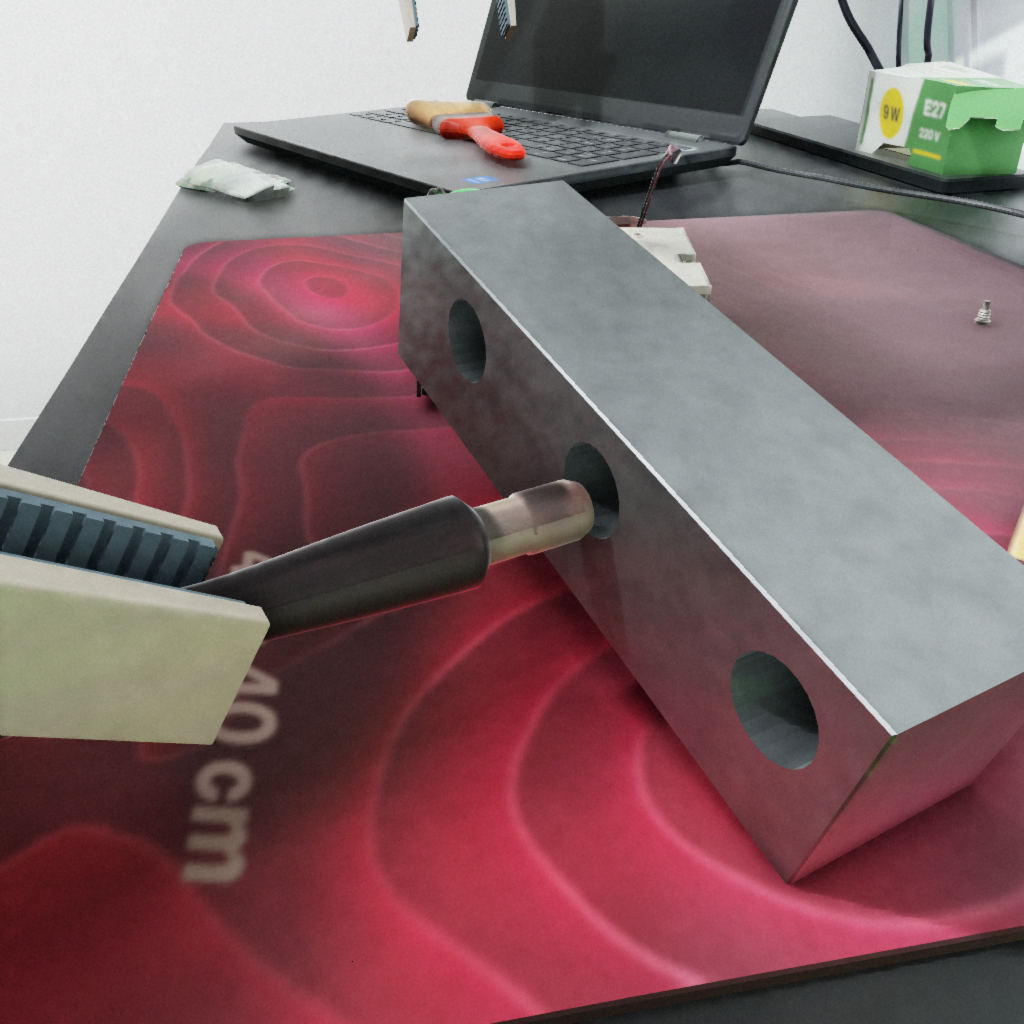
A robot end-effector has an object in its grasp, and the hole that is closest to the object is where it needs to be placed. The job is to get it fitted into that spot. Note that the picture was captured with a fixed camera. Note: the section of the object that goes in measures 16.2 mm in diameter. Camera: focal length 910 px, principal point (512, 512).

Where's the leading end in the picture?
(580, 506)

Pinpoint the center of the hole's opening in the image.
(590, 490)

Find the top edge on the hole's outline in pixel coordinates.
(576, 442)

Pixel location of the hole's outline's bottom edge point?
(604, 539)

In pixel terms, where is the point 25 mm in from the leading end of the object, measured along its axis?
(454, 543)

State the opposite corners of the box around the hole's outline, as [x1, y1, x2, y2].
[564, 441, 619, 539]

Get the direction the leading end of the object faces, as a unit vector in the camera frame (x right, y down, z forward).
[0.88, -0.25, 0.41]

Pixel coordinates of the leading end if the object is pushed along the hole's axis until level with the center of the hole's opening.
(589, 504)

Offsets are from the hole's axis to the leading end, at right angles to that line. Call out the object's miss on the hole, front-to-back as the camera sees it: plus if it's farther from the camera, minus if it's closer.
+2 mm

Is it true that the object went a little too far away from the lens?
Yes

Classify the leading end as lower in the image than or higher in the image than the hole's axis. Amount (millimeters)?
2 mm lower

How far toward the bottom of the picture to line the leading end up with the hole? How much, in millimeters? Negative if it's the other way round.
-2
